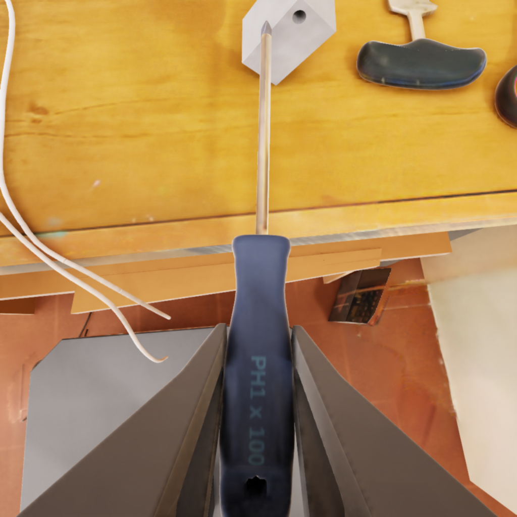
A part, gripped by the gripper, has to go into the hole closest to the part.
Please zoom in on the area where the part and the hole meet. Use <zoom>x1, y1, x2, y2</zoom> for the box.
<zoom>200, 0, 340, 140</zoom>
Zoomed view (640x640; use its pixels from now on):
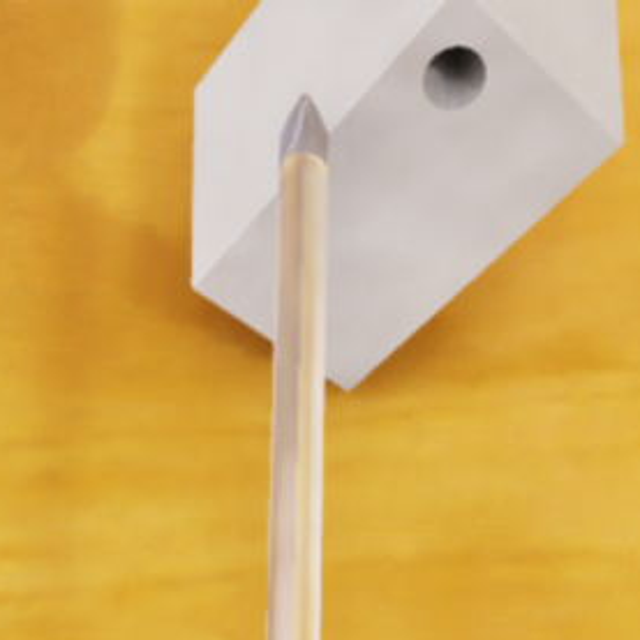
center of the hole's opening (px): [454, 79]
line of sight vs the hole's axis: 39.1°
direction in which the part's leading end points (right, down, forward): [0.03, -0.98, 0.20]
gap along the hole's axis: 6 mm
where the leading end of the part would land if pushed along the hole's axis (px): [305, 45]

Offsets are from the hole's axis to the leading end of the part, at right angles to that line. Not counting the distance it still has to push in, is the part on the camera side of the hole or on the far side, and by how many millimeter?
On the camera side, 5 mm.

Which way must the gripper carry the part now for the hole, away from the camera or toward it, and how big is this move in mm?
Away from the camera, 5 mm.

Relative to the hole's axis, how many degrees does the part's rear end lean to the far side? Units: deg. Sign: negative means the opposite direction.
0.2

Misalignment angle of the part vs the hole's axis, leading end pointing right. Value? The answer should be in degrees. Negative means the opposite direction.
1.3

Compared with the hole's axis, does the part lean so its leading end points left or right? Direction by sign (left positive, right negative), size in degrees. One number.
-1.3

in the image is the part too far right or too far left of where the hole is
too far left

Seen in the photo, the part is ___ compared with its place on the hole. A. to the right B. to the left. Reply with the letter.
B
